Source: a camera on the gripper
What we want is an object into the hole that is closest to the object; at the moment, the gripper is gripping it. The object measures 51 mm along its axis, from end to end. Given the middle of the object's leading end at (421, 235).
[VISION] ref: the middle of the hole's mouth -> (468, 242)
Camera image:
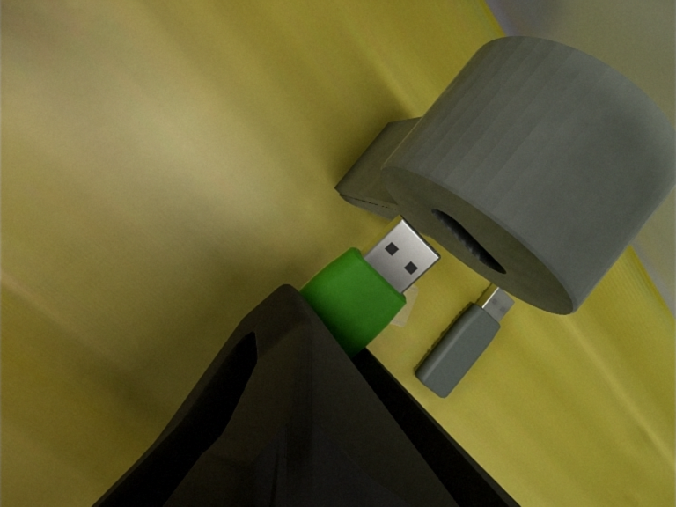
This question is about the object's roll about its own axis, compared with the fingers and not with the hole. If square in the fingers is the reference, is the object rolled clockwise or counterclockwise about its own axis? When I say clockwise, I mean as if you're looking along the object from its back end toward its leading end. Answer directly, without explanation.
Counterclockwise

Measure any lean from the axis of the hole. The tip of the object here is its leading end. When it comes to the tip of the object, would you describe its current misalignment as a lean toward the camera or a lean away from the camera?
Toward

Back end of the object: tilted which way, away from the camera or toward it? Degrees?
Away from the camera, 11°

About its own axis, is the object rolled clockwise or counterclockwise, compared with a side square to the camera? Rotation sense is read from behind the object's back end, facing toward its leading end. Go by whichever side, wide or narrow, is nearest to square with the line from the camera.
Clockwise
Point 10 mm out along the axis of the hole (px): (438, 279)
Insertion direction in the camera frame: [0.64, -0.77, 0.03]
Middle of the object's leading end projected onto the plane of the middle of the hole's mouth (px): (436, 216)
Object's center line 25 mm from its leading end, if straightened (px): (344, 329)
